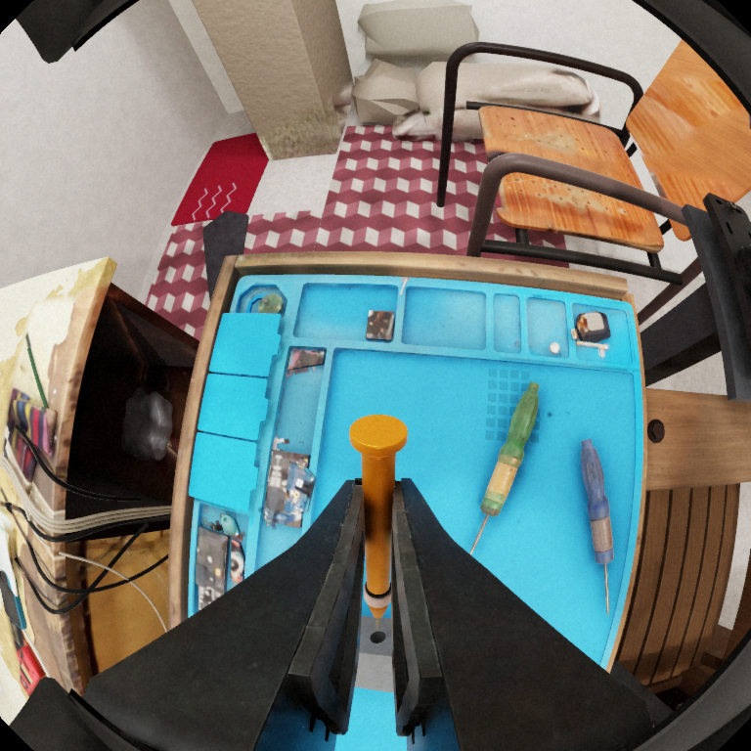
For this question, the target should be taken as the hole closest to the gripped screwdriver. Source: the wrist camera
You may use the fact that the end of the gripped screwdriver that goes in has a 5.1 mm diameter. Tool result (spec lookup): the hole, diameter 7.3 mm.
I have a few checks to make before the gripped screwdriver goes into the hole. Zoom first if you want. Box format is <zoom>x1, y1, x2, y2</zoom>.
<zoom>320, 560, 420, 660</zoom>
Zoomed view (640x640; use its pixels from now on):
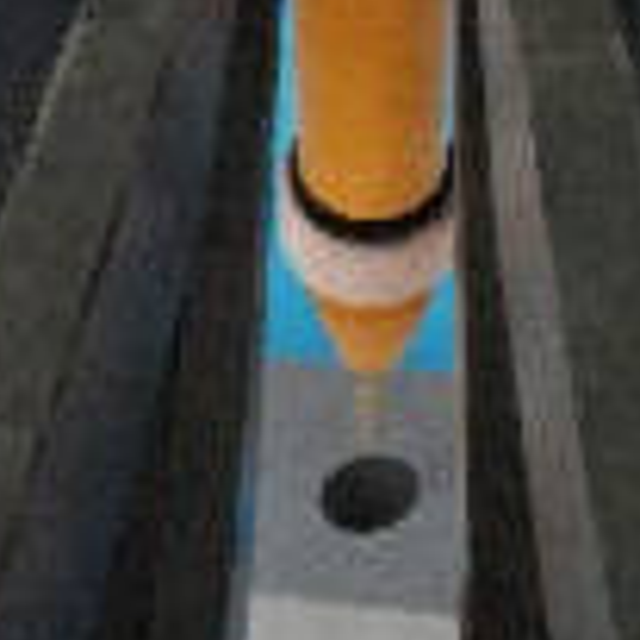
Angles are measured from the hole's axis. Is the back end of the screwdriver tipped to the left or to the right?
right
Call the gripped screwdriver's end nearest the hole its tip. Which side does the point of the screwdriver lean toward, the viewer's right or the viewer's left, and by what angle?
The viewer's left, 8°
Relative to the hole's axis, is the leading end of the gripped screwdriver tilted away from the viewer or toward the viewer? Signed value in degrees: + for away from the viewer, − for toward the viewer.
17
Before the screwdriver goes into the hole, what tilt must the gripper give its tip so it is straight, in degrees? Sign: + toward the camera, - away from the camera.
+17°
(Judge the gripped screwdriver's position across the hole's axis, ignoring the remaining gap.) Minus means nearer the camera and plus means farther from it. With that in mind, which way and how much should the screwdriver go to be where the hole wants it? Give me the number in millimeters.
+1 mm
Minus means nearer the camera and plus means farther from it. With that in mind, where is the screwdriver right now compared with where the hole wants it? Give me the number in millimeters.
-1 mm
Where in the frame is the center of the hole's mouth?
(369, 493)
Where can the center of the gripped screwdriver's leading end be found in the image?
(370, 447)
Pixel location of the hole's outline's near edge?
(383, 529)
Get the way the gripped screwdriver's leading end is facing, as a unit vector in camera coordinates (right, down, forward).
[0.00, 0.90, 0.43]
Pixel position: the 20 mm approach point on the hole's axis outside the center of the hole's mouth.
(304, 333)
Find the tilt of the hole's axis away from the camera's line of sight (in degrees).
37
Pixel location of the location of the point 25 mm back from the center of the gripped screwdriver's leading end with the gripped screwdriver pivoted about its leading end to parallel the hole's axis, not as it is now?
(285, 228)
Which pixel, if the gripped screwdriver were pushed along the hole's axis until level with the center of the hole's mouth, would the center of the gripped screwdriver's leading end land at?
(391, 498)
